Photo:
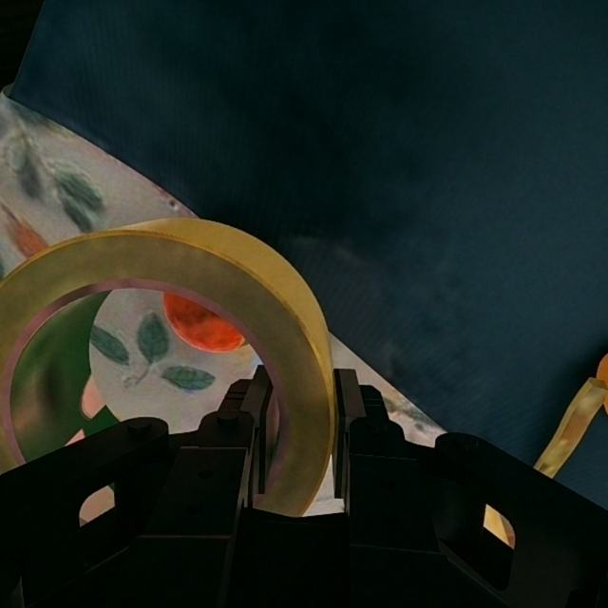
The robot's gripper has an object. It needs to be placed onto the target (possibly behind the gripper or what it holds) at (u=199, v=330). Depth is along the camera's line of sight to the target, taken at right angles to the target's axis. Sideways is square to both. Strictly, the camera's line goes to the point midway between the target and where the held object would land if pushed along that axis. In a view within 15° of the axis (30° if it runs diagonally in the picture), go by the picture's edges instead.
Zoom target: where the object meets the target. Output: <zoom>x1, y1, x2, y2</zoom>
<zoom>30, 170, 400, 540</zoom>
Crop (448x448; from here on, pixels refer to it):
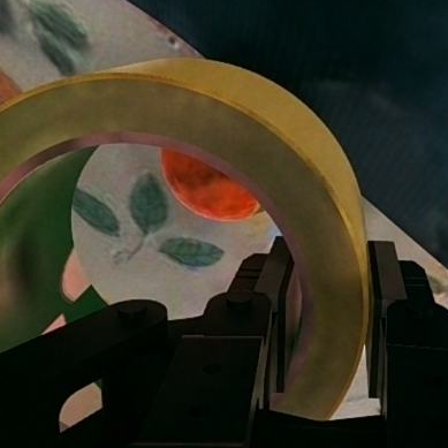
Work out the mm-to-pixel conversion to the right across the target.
3.0
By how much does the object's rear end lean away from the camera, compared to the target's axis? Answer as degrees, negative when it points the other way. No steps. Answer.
-24
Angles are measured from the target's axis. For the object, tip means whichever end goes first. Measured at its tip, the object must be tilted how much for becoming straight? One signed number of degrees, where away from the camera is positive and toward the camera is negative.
-24°
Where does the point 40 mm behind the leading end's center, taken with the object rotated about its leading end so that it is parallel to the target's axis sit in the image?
(130, 340)
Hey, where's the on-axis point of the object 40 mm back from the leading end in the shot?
(148, 290)
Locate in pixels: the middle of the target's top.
(204, 194)
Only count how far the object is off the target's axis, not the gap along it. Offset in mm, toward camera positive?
8 mm
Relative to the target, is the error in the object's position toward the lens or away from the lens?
Toward the lens
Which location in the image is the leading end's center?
(192, 232)
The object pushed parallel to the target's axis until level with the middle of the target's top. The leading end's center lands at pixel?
(220, 183)
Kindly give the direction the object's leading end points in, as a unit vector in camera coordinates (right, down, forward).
[0.04, -0.23, 0.97]
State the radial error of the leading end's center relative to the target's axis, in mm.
9 mm
